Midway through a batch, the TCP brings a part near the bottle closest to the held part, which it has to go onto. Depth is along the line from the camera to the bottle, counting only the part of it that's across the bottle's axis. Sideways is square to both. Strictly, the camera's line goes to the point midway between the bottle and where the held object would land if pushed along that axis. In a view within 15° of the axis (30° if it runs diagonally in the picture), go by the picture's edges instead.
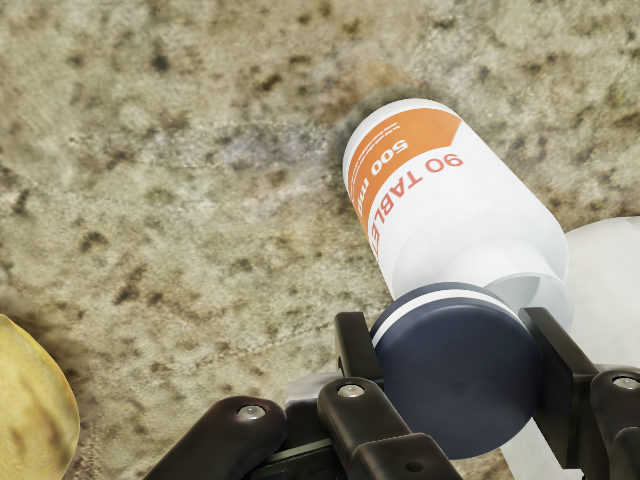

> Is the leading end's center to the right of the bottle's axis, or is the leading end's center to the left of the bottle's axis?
Left
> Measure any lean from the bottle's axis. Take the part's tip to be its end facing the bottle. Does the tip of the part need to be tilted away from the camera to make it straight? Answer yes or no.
no
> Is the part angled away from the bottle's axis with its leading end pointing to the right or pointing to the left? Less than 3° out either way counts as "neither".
neither
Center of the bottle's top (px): (514, 324)
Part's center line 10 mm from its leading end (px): (453, 377)
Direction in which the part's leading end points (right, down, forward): [-0.03, -0.31, 0.95]
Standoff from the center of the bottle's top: 5.5 mm
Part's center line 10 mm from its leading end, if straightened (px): (458, 384)
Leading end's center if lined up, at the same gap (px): (522, 338)
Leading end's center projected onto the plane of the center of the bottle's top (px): (437, 342)
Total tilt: 14°
